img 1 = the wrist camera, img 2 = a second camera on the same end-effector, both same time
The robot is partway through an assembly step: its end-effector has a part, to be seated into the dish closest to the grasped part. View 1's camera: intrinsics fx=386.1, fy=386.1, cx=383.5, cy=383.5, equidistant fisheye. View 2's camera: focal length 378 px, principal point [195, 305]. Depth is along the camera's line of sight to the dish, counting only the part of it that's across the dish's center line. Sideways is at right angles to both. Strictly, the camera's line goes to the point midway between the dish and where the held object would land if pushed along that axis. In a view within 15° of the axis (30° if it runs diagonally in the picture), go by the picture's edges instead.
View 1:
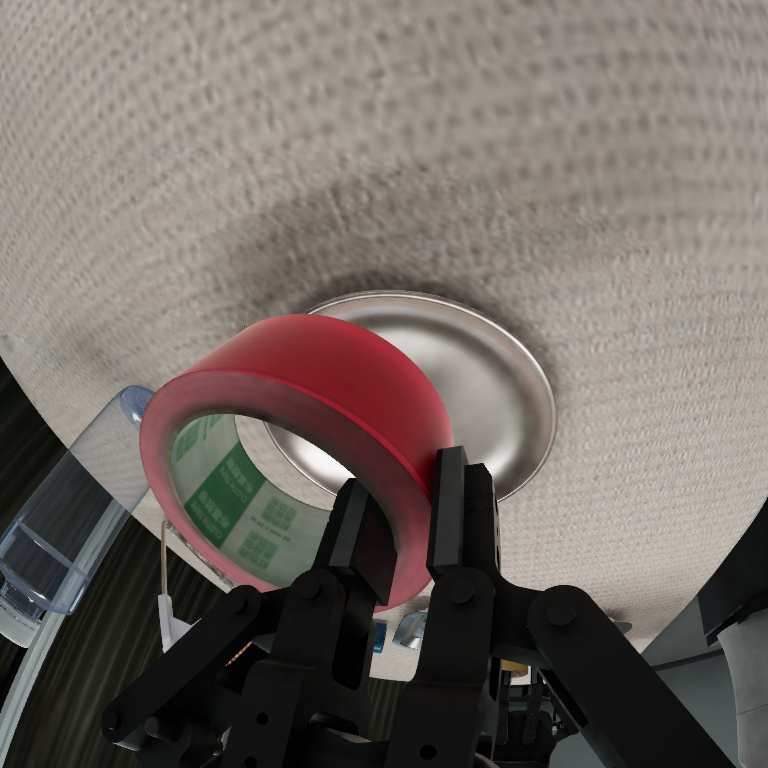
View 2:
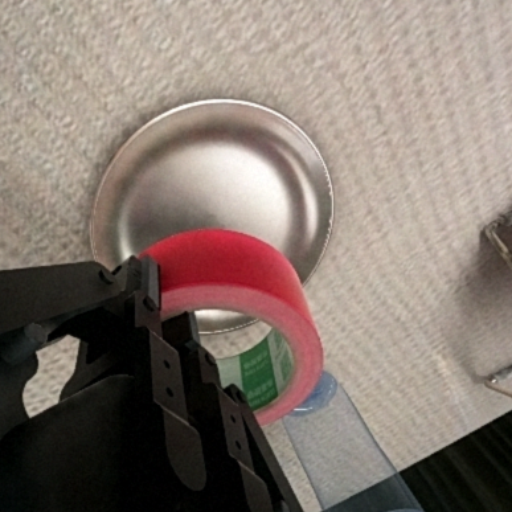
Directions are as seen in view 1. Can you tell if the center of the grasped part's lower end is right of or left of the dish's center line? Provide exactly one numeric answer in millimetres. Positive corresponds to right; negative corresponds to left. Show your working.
Leading end at [318, 442], dish at [400, 435]
Gap along the axis ≈ 26.8 mm
Pushed straight in, it lands at [337, 397]
Its miss has a component of 71.1 px left
Scale that way ≈ 2.28 px/mm
Offset = 71.1 / 2.28 = 31.2 mm
Answer: -31.2
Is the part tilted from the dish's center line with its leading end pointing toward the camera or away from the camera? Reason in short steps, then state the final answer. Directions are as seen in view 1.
Leading end at [318, 442]
30 mm back along its center line: [287, 494]
If it were straight, that would be at [292, 505]
The difference has a component of 8.1 px toward the camera
At about 1.5 px/mm, that's 8.1 / 1.5 = 5.4 mm
Its tail end leans asin(5.4 / 30) = 10° that way, so its leading end points away from the camera
Answer: Away
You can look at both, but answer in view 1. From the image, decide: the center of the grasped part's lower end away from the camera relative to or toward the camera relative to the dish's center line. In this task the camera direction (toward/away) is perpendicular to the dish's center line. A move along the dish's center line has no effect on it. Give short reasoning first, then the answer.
View 1: leading end at [318, 442], dish at [400, 435]
View 2: leading end at [210, 312], dish at [216, 237]
Let g be the gap along the axis, d the offset away from view 1's camera, and s the offset to the right in view 1
s ≈ -31.2 mm
In view 1 it looks 9.5 mm out along the axis: 0.73 g + 0.68 d + 0.08 s = 9.5
In view 2 it looks -21.8 mm across the axis (right is positive): 0.93 d + 0.38 s = -21.8
Solving: g = 26.4 mm, d = -10.7 mm
Answer: Toward
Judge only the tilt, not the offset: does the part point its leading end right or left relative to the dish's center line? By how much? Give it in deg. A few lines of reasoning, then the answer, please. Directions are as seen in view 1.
Leading end at [318, 442]
30 mm back along its center line: [287, 494]
If it were straight, that would be at [292, 505]
The difference has a component of 6.8 px left
At about 3.01 px/mm, that's 6.8 / 3.01 = 2.3 mm
Its tail end leans asin(2.3 / 30) = 4° that way, so its leading end points right
Answer: 4° right
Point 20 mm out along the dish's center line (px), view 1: [392, 469]
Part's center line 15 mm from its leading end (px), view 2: [210, 331]
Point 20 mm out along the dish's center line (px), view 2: [224, 253]
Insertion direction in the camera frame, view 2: [-0.16, -0.55, 0.82]
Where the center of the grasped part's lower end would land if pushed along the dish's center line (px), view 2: [201, 287]
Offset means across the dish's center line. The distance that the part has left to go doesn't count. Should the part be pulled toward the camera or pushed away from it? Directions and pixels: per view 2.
pulled
